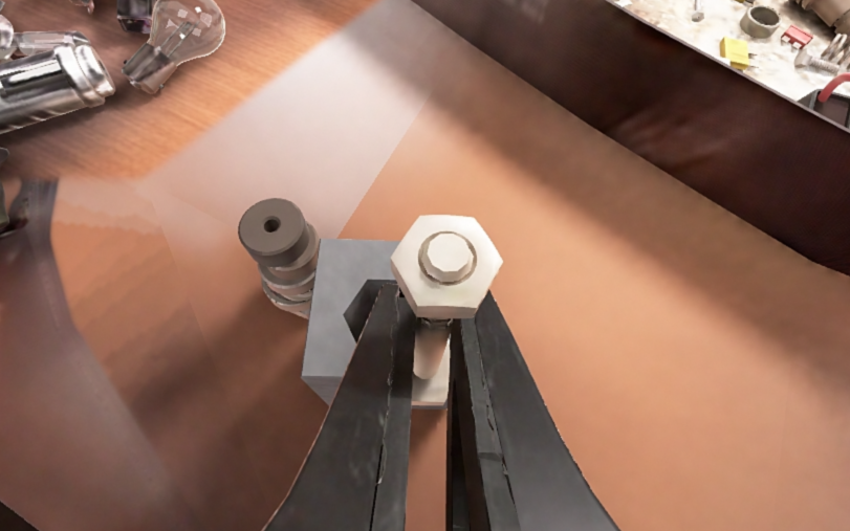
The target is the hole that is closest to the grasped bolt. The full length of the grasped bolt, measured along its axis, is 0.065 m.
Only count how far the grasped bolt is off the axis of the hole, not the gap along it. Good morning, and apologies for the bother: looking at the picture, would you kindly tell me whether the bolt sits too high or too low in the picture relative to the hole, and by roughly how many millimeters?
Too low, by 12.9 mm
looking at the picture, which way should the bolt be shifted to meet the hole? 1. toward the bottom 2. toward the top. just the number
2
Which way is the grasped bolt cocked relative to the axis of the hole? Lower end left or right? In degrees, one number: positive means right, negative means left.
0
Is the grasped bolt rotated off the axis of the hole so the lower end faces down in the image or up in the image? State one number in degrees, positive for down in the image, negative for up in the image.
0
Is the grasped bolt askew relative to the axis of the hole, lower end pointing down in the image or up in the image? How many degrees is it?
0 degrees
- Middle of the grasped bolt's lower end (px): (424, 371)
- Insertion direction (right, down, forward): [-0.05, 0.49, 0.87]
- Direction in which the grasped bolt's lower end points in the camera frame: [-0.06, 0.49, 0.87]
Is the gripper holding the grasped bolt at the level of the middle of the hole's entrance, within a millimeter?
Yes
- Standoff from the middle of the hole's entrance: 0.4 mm
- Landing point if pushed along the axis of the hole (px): (424, 371)
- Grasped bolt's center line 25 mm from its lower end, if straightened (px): (429, 344)
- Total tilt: 0 degrees
